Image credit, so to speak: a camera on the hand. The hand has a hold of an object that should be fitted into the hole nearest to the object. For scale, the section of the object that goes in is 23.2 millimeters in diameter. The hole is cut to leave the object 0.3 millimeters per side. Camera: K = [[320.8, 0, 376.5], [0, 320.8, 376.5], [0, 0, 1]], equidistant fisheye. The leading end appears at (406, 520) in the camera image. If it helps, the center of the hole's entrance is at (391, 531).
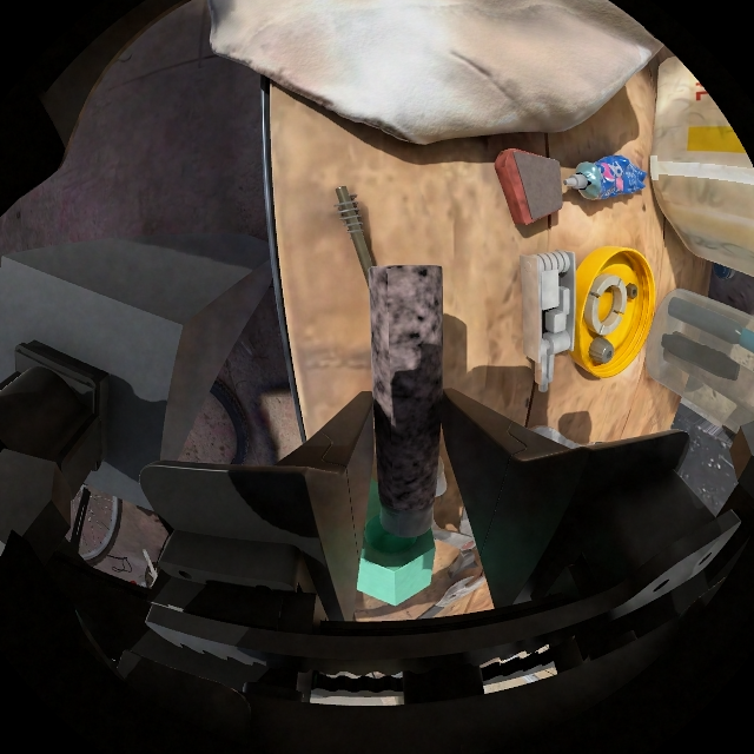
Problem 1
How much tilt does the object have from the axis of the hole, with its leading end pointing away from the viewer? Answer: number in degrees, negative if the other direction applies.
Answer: -9
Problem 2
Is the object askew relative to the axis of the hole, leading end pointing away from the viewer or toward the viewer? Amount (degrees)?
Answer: toward, 9 degrees
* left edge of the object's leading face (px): (379, 521)
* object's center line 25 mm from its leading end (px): (407, 473)
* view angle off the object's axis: 47 degrees
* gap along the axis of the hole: 8.3 mm
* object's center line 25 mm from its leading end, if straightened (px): (407, 479)
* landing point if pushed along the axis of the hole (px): (406, 531)
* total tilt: 9 degrees
